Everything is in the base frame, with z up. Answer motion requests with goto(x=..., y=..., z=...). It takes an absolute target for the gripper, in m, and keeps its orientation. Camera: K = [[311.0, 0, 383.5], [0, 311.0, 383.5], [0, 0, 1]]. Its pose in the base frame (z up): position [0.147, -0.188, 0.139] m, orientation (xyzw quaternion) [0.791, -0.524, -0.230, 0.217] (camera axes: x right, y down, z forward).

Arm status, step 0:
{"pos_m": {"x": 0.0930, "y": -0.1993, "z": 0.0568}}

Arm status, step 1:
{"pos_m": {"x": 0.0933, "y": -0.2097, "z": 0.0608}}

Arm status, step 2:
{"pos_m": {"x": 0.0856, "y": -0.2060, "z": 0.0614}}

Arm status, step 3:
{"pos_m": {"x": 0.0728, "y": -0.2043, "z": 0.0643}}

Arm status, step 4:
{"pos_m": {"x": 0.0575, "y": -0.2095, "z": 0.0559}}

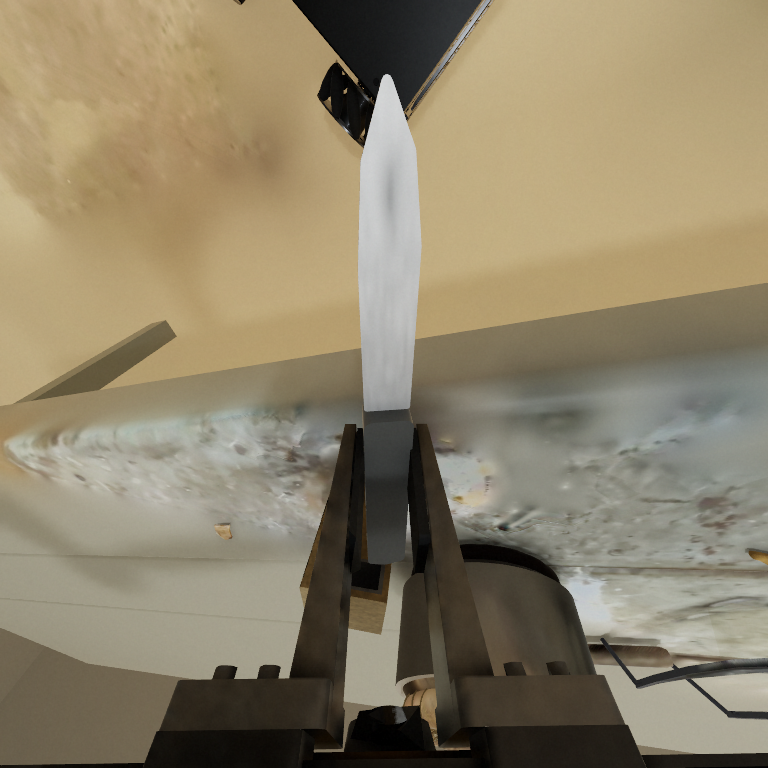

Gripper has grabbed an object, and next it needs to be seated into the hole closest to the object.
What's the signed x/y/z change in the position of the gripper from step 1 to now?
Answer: {"x": -0.0358, "y": 0.0002, "z": -0.0049}
